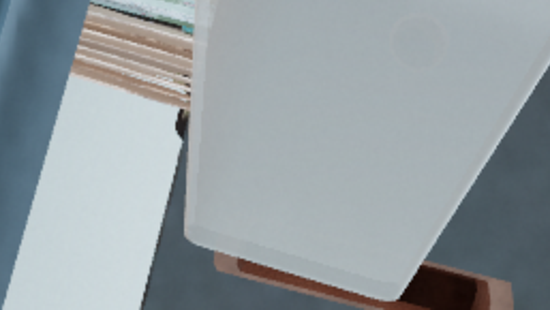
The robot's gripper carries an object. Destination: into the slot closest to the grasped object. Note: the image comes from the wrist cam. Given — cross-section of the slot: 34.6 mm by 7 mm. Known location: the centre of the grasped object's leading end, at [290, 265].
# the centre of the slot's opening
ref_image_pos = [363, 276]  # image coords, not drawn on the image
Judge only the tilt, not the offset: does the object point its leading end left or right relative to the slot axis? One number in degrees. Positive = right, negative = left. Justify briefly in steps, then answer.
Leading end at [290, 265]
50 mm back along its center line: [324, 159]
If it were straight, that would be at [280, 296]
The difference has a component of 44.8 px right
At about 9.38 px/mm, that's 44.8 / 9.38 = 4.8 mm
Its tail end leans asin(4.8 / 50) = 6° that way, so its leading end points left
Final answer: -6
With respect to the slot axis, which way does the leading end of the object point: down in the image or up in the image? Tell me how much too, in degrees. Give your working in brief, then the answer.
Leading end at [290, 265]
50 mm back along its center line: [324, 159]
If it were straight, that would be at [280, 296]
The difference has a component of 136.3 px up in the image
At about 9.58 px/mm, that's 136.3 / 9.58 = 14.2 mm
Its tail end leans asin(14.2 / 50) = 16° that way, so its leading end points down in the image
Final answer: 16 deg down
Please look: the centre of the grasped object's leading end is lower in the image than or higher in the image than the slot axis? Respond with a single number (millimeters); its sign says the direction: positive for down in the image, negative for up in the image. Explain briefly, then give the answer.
Leading end at [290, 265], slot at [363, 276]
Gap along the axis ≈ 3.1 mm
Pushed straight in, it lands at [291, 264]
Its miss has a component of 12.4 px up in the image
Scale that way ≈ 7.58 px/mm
Offset = 12.4 / 7.58 = 1.6 mm
Final answer: -1.6
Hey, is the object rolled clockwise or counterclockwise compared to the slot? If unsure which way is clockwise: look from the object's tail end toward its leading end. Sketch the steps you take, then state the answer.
Across its leading end, its midline runs from [188, 234] to [394, 296]
Matched to the slot, that would run from [187, 238] to [395, 292]
So it's rolled about 2° clockwise
Final answer: clockwise
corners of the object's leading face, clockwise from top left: [191, 226], [396, 287], [392, 305], [186, 243]
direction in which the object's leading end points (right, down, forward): [-0.05, 0.44, 0.89]
